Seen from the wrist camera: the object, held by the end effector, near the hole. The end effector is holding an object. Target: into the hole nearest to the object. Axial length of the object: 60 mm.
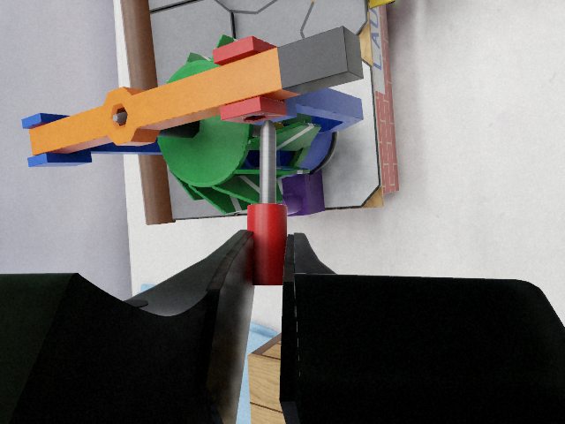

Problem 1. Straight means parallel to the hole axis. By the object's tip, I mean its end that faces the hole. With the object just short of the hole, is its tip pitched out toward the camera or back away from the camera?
Back away from the camera

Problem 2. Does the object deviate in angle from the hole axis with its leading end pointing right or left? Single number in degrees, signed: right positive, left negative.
7.1

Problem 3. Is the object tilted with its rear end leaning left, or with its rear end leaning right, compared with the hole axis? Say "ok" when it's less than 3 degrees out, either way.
left

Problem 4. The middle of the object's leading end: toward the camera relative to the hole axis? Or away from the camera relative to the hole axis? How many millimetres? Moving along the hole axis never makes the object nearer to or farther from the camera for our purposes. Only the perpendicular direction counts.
1 mm toward
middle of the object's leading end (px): (268,121)
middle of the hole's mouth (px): (254,117)
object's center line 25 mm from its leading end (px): (267,187)
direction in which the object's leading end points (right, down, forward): [0.00, -0.99, 0.14]
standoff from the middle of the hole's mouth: 2 mm
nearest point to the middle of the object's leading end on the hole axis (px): (255,123)
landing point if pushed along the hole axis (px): (267,116)
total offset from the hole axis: 5 mm
